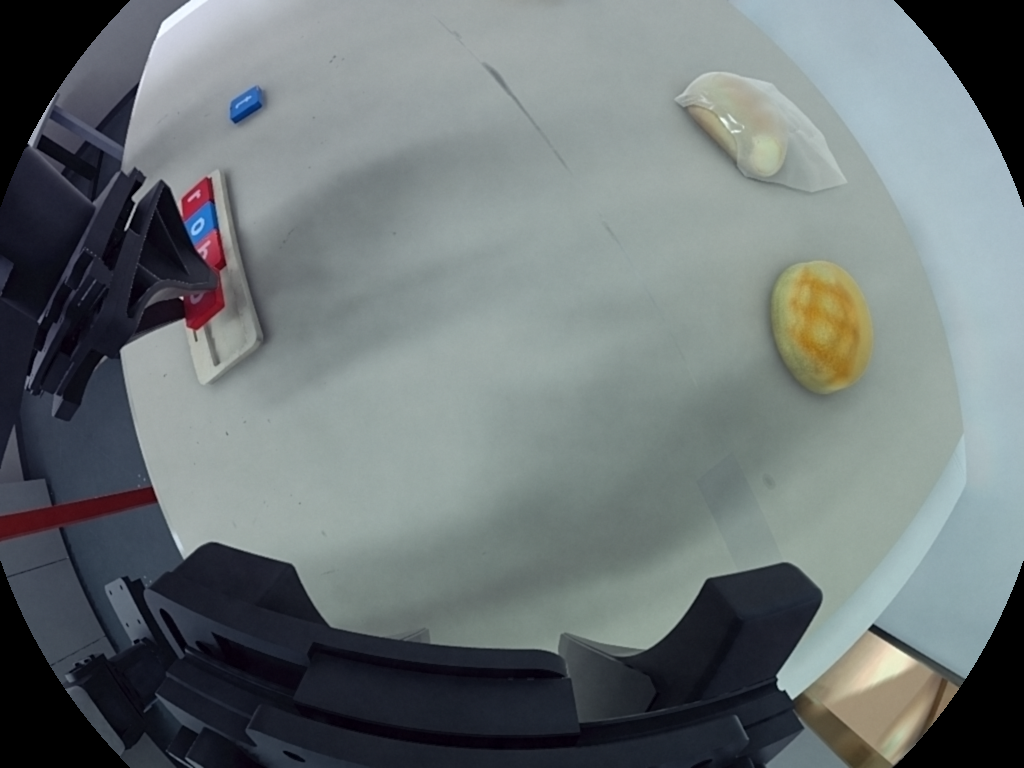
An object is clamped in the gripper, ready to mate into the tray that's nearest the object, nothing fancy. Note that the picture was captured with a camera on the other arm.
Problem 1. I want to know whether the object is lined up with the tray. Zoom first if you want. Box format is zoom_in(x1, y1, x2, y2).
zoom_in(120, 210, 320, 410)
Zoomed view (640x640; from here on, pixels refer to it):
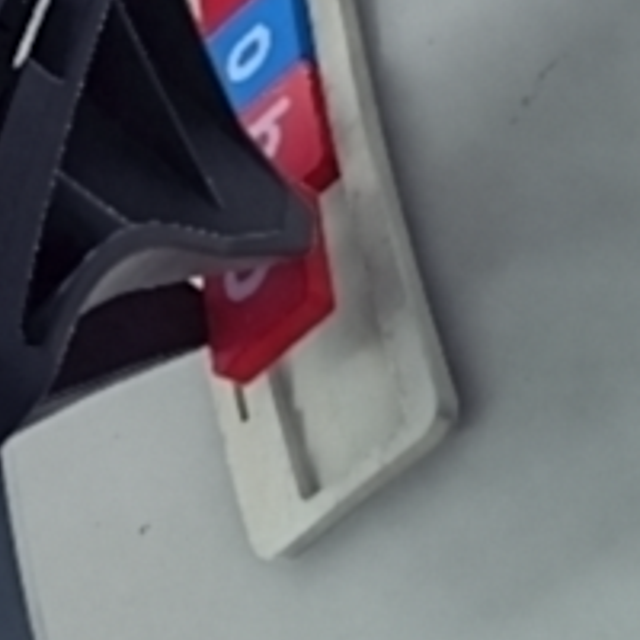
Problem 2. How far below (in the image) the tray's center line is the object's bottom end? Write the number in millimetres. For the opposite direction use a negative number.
-4.5
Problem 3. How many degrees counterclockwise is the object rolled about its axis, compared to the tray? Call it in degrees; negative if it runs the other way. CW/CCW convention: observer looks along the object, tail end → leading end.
-1.2
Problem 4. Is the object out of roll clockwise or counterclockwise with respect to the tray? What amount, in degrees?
Clockwise, 1.2 deg
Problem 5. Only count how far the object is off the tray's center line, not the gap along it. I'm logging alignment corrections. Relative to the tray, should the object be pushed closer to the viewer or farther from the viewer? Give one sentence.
It should be pushed closer to the viewer.
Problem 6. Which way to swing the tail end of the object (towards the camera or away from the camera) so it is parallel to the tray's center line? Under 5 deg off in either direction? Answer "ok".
ok
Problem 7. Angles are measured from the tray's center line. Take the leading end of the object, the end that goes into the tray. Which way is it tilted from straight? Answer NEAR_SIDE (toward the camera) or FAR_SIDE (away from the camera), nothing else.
NEAR_SIDE
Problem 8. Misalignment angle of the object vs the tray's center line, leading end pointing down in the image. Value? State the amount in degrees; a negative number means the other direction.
2.7
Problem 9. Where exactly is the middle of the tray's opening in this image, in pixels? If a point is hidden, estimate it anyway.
(314, 324)
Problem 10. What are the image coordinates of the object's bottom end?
(279, 288)
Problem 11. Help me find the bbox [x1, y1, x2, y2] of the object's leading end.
[226, 188, 339, 392]
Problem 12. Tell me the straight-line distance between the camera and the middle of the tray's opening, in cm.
28.2 cm
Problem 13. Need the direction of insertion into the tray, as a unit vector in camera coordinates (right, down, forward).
[-0.02, 0.06, 1.00]
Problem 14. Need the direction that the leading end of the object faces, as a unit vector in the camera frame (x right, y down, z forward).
[0.02, 0.12, 0.99]
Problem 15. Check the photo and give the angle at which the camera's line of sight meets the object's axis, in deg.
52.0 deg
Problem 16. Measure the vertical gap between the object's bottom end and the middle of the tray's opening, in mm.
12.1 mm
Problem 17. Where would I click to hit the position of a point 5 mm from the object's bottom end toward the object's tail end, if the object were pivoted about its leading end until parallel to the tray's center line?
(263, 283)
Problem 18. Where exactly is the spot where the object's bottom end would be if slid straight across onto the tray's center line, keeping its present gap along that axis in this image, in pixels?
(278, 312)
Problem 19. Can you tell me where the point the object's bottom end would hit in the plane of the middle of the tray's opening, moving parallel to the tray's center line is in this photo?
(314, 302)
